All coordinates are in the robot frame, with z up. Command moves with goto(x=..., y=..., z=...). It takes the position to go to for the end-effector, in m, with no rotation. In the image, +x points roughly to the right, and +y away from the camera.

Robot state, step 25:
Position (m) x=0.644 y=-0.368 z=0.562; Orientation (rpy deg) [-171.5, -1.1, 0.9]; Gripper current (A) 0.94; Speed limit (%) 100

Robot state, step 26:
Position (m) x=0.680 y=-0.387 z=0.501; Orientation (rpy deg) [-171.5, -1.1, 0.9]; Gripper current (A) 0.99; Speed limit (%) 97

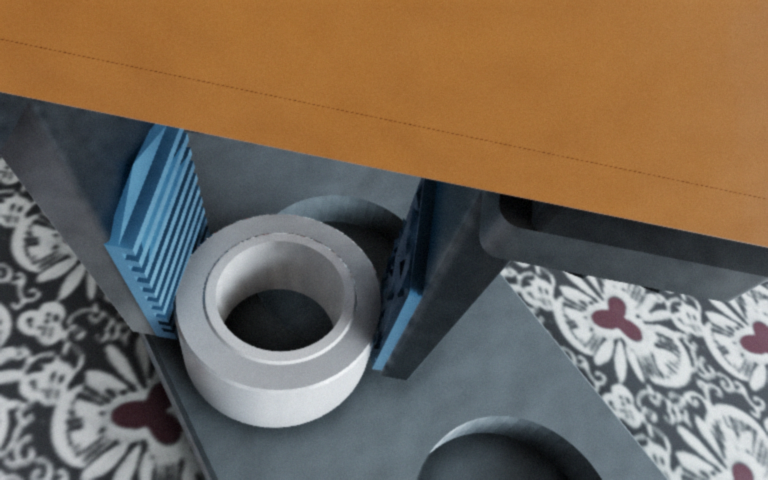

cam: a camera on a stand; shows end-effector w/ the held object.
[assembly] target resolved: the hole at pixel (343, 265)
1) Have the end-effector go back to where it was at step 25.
goto(x=0.644, y=-0.368, z=0.562)
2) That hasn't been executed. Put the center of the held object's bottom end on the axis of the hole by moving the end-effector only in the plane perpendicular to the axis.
goto(x=0.691, y=-0.365, z=0.501)
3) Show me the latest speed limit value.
97%
